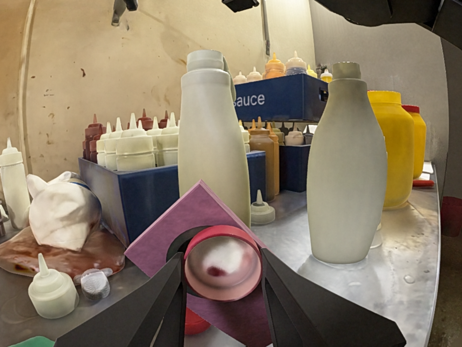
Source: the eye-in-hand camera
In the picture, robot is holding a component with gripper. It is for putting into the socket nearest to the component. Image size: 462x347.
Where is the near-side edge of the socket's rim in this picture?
(210, 233)
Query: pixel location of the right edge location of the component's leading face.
(257, 257)
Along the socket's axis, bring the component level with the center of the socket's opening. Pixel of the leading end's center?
(222, 254)
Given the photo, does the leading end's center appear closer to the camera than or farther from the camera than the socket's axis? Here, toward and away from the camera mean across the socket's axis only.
Closer
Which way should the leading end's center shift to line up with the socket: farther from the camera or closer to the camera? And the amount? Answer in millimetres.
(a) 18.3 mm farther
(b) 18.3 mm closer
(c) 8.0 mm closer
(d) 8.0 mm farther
d
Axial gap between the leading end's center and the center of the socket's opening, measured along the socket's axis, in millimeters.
3.4 mm
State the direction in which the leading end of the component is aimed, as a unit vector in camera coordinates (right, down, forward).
[-0.05, -0.11, 0.99]
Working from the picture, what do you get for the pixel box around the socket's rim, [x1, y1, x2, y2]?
[174, 233, 246, 293]
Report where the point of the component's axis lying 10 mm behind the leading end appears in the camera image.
(222, 266)
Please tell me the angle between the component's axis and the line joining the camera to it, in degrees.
27
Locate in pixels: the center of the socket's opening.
(210, 266)
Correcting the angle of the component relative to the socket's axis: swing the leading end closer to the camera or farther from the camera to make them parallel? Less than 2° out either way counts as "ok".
Closer
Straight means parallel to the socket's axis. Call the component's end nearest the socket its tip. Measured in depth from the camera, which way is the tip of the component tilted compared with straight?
Away from the camera
